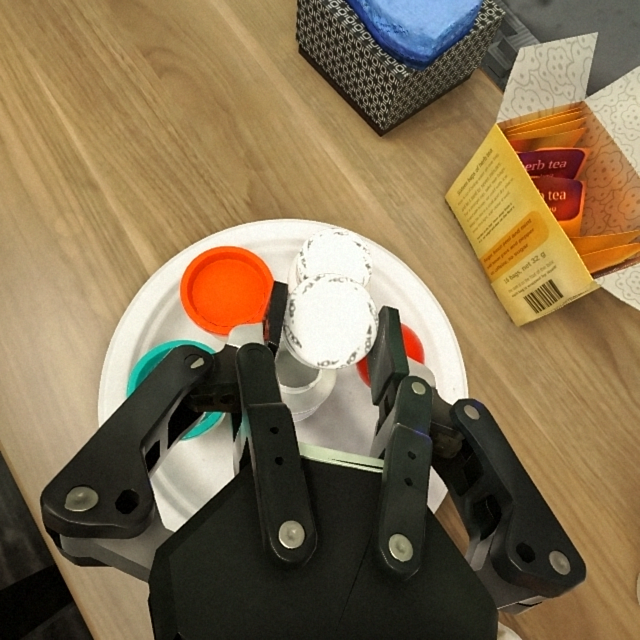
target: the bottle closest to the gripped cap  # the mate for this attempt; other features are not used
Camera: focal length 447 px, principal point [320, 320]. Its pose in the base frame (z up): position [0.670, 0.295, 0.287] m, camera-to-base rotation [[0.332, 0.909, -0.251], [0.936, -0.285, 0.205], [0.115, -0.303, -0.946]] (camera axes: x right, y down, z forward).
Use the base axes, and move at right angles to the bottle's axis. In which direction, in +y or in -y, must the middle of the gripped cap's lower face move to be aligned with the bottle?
-y
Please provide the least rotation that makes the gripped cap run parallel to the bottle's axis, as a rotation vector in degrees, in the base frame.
[1, -11, 0]
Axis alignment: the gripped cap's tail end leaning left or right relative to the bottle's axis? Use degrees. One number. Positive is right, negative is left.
7.2
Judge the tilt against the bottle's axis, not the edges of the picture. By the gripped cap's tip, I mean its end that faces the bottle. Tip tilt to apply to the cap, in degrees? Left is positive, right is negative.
-7.2°
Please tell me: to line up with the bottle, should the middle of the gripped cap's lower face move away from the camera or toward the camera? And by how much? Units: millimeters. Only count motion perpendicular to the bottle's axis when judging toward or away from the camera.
Toward, 13.3 mm
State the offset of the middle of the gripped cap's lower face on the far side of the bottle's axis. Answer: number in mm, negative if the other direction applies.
13.3
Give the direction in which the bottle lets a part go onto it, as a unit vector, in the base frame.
[0.00, 0.00, -1.00]
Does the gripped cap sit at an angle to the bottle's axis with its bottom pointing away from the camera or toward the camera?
Away
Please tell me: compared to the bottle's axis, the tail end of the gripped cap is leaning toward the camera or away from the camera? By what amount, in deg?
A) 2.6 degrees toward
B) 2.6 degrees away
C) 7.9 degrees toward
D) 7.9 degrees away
C
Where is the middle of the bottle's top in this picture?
[295, 358]
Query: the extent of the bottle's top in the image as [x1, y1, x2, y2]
[262, 326, 327, 390]
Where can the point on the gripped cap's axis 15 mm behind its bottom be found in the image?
[331, 321]
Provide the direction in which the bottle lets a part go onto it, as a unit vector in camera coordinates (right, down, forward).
[-0.11, 0.30, 0.95]
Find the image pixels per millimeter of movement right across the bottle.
2.1
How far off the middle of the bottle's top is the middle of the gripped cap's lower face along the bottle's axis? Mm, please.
Hard to tell when looking along the axis: roughly 15 to 36 mm. A side view would help.
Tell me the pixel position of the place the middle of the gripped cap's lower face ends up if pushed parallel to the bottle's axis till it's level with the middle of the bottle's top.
[318, 337]
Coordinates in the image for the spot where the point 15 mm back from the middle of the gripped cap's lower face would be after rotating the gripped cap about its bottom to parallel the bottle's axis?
[328, 314]
